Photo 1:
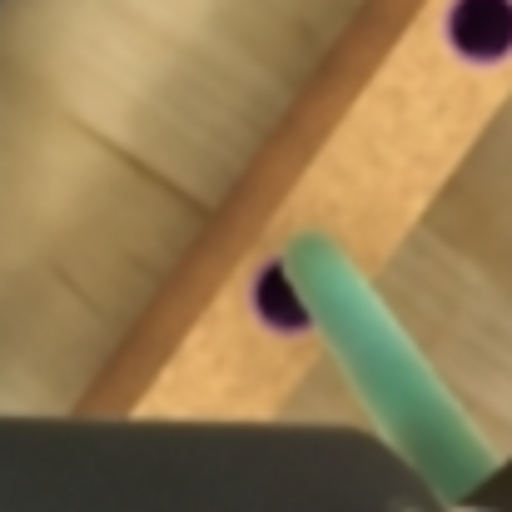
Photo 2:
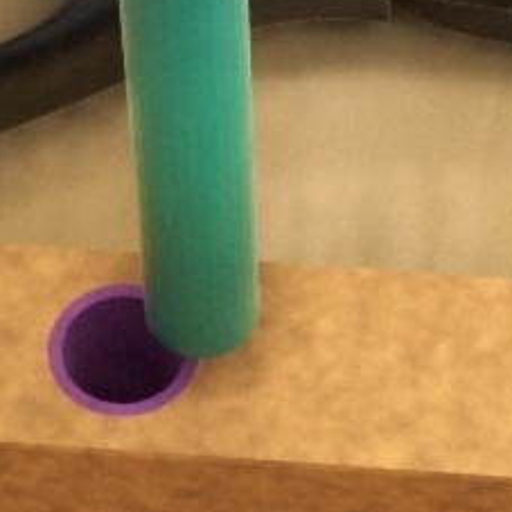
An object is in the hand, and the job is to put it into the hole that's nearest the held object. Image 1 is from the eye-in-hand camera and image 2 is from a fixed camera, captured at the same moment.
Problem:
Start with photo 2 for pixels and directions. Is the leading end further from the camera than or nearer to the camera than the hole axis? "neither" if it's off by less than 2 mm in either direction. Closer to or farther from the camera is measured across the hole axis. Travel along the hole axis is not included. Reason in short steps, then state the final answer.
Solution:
Photo 2: leading end at (202, 320), hole at (123, 349)
Photo 1: leading end at (310, 258), hole at (290, 294)
Let g be the gap along the axis, d the offset away from photo 2's camera, and s the offset to the right in photo 2
s ≈ 5.3 mm
In photo 2 it looks 1.5 mm out along the axis: 0.48 g + 0.88 d - 0.02 s = 1.5
In photo 1 it looks -2.5 mm out along the axis: 0.22 g - 0.82 d - 0.53 s = -2.5
Solving: g = 2.7 mm, d = 0.3 mm
=> neither
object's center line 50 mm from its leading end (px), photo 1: (370, 346)
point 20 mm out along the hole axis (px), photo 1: (309, 327)
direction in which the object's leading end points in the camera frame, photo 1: [-0.13, -0.20, 0.97]
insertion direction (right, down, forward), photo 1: [-0.12, -0.19, 0.97]
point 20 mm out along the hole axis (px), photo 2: (110, 194)
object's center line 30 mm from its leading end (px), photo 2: (189, 78)
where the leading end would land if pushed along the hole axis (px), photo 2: (203, 340)
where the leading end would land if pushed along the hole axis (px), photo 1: (307, 254)
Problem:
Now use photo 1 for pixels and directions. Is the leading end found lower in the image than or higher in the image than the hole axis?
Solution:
higher
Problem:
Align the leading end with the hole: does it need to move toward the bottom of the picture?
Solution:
yes
